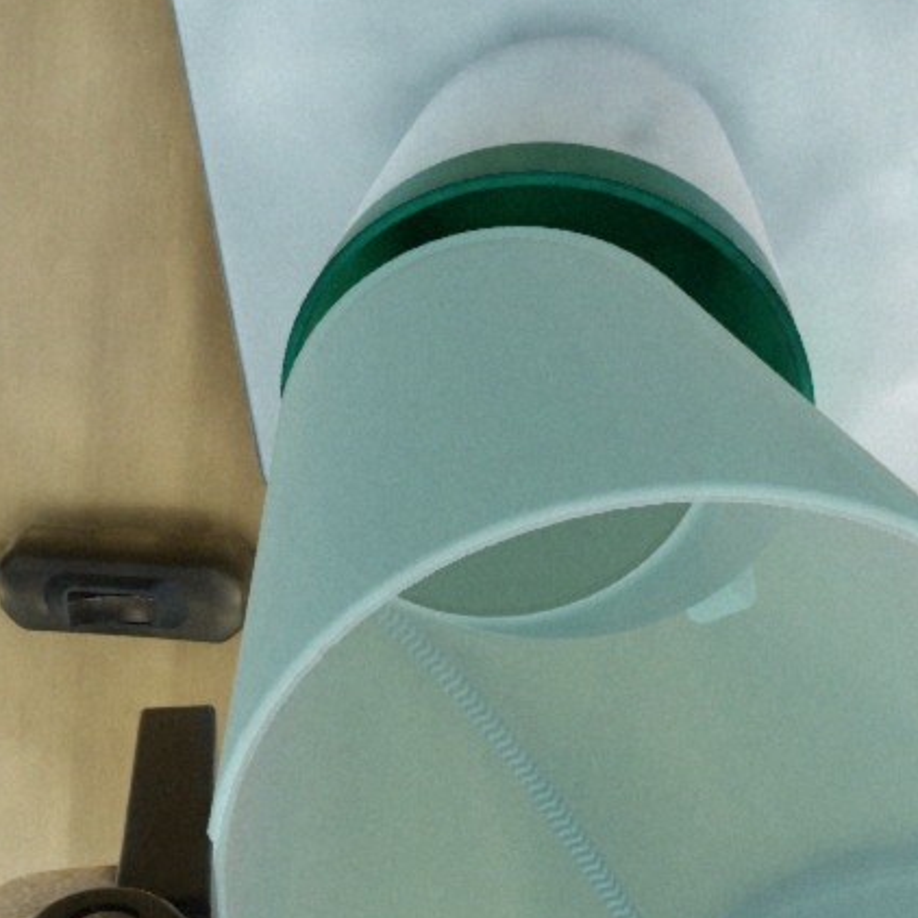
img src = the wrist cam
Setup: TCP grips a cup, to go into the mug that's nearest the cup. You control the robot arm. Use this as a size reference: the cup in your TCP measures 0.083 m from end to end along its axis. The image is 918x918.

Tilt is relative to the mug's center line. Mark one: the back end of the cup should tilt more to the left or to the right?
left
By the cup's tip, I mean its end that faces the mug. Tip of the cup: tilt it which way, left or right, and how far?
13° to the right
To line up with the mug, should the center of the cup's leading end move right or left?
Right
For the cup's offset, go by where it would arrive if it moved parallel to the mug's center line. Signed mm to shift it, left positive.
-4 mm
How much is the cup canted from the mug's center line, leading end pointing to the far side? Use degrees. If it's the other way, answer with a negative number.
2
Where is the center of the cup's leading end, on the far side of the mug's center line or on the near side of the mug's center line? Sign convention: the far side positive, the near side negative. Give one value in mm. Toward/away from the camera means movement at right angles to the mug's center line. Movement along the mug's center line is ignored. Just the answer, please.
-7
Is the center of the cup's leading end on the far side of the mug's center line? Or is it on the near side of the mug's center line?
Near side
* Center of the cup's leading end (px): (500, 431)
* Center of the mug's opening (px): (535, 421)
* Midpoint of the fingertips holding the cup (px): (578, 741)
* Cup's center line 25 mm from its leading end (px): (534, 530)
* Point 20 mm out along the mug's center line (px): (527, 491)
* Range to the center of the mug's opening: 22.9 cm
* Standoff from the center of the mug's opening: 17 mm
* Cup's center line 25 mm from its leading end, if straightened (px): (484, 530)
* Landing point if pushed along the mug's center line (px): (509, 375)
